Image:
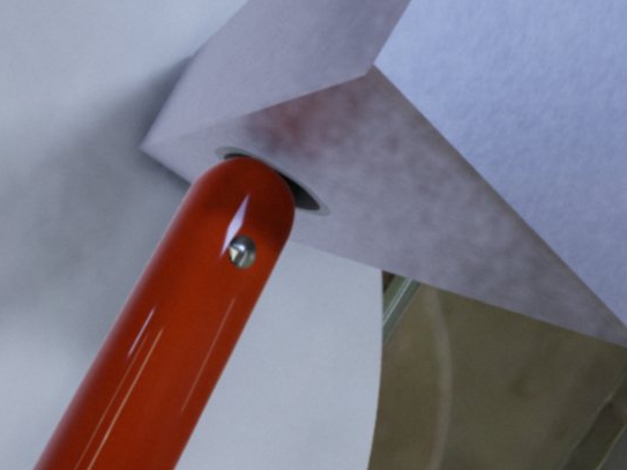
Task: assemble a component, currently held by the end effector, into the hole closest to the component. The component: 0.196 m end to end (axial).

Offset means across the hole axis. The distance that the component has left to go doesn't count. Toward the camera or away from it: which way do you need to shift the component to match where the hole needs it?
Away

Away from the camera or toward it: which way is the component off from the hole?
toward

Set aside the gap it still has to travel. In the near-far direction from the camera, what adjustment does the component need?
Move it farther from the camera.

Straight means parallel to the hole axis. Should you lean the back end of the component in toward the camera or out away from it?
away

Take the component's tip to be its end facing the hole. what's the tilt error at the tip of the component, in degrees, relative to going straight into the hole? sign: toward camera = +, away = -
-17°

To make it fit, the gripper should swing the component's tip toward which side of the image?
Right
